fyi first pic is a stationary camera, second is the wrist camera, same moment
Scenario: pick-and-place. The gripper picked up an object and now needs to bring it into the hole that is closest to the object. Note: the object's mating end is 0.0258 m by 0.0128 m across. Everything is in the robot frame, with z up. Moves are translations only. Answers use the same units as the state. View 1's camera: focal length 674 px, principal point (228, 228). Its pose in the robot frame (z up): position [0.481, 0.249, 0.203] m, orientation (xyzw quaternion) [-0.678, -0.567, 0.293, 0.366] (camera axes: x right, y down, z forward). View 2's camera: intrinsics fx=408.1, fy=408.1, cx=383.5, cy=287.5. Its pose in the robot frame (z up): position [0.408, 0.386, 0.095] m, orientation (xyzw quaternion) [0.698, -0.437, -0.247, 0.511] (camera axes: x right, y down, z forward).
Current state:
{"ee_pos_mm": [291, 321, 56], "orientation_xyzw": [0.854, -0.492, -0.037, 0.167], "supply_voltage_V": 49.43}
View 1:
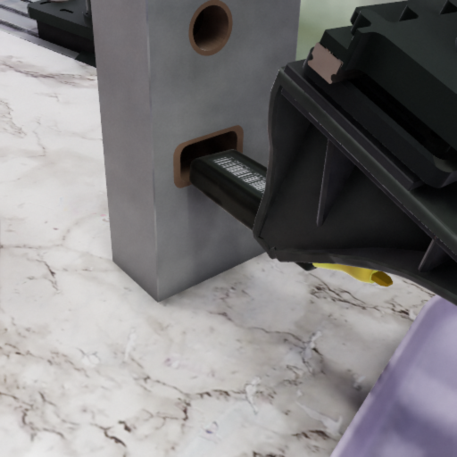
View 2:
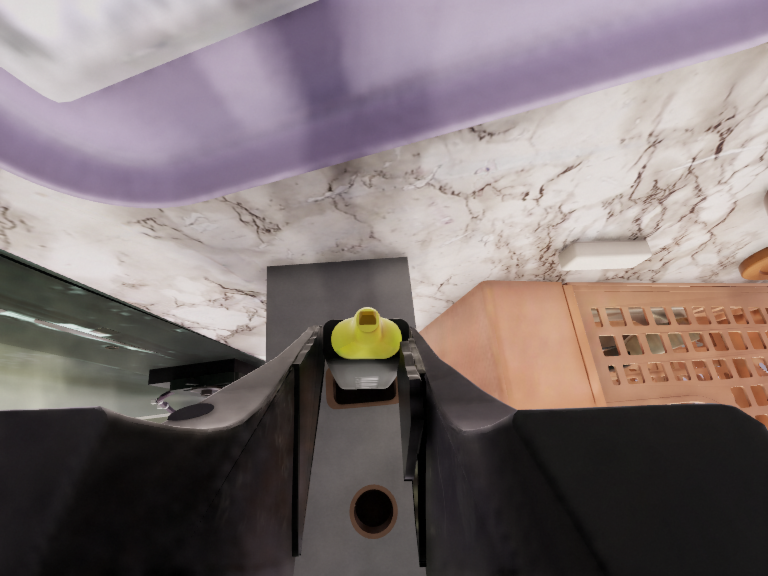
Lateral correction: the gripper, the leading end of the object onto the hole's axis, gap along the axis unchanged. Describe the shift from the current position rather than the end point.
[0, 0, 3]
